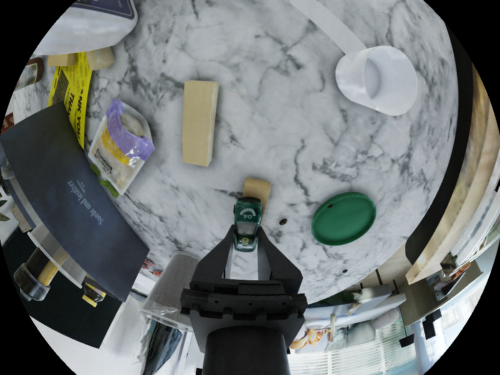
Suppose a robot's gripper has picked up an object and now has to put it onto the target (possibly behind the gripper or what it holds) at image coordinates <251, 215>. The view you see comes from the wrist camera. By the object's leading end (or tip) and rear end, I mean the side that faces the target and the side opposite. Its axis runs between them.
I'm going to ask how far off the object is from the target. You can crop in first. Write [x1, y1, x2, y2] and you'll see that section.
[210, 170, 320, 280]
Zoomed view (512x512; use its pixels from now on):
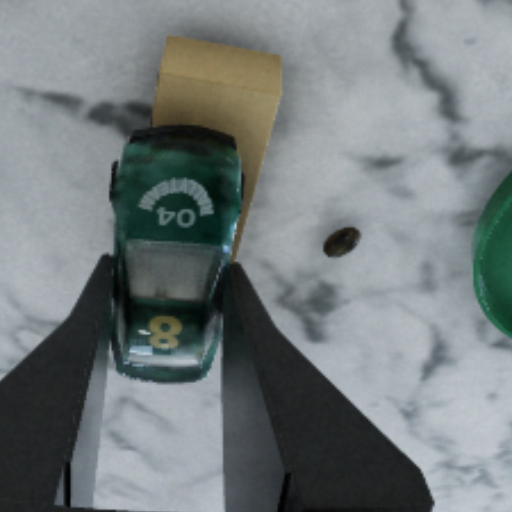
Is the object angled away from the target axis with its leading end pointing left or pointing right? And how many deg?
Left, 6°
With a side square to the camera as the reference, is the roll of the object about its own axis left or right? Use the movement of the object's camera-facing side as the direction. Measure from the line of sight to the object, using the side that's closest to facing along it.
Right
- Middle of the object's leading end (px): (171, 235)
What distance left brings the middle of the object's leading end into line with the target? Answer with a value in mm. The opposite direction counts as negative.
-4
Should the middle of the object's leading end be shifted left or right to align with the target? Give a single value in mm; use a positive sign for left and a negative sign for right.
-4
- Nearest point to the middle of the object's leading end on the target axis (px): (190, 225)
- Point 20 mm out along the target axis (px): (182, 279)
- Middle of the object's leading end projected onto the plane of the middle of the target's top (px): (172, 224)
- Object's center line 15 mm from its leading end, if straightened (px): (162, 284)
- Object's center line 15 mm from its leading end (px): (170, 282)
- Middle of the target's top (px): (191, 214)
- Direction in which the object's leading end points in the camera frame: [-0.01, -0.54, 0.84]
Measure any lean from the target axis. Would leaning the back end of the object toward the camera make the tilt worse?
Yes
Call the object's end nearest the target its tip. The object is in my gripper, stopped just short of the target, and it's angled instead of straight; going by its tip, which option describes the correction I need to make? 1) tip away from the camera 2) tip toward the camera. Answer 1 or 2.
2
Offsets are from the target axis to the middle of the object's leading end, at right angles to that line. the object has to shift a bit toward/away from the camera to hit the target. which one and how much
toward, 4 mm
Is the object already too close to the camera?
No
